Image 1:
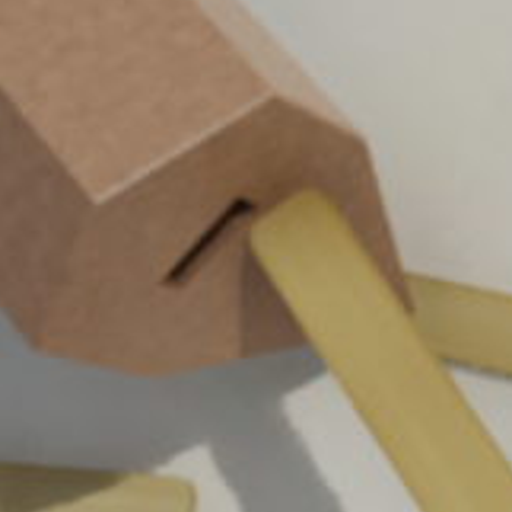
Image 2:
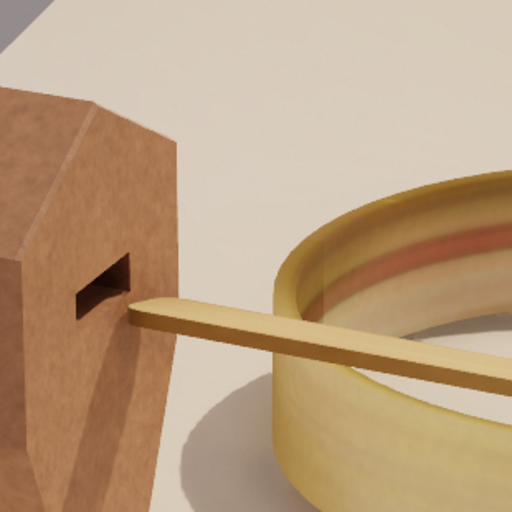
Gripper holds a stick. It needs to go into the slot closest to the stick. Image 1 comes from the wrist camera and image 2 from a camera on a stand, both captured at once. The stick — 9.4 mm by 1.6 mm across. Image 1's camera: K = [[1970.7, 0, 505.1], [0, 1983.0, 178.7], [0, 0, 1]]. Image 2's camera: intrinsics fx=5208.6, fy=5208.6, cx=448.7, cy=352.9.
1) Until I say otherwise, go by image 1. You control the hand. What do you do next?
Tilt the stick's back end 6° right, pivoting on its leading end. Roll it 13° counterclockwise, as seen from its back end. Shift the stick 8.0 mm left and 2.5 mm toward the camera. Then push it straight in.

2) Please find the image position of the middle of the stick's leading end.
(280, 208)

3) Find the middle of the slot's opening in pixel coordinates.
(208, 245)

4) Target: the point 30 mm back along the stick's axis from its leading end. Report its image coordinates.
(430, 434)

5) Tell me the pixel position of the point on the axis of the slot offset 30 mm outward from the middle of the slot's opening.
(385, 455)

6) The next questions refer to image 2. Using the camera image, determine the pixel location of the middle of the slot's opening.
(103, 292)

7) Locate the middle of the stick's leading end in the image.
(142, 309)

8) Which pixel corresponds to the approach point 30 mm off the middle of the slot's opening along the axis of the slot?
(377, 340)

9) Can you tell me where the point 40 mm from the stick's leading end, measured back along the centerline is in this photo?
(487, 373)

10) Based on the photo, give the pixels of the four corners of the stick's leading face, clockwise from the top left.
(119, 306), (165, 295), (164, 311), (118, 322)

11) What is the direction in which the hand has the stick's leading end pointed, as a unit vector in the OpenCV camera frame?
[-0.88, -0.16, 0.46]

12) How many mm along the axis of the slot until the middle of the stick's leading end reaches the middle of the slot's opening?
0.8 mm

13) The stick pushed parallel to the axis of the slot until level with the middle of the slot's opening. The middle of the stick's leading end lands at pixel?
(134, 307)

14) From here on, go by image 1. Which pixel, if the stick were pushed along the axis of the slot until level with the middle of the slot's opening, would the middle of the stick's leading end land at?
(276, 203)

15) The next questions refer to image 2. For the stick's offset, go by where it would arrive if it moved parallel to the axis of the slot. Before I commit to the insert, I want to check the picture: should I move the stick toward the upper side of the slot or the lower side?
Move it toward the upper side in the picture.

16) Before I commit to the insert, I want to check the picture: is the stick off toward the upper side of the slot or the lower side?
It's off toward the lower side in the picture.

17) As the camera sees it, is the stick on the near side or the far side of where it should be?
the far side

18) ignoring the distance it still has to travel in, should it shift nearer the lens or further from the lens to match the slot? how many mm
nearer the lens, 8.3 mm

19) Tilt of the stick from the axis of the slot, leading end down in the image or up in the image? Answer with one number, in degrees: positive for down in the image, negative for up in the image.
-1
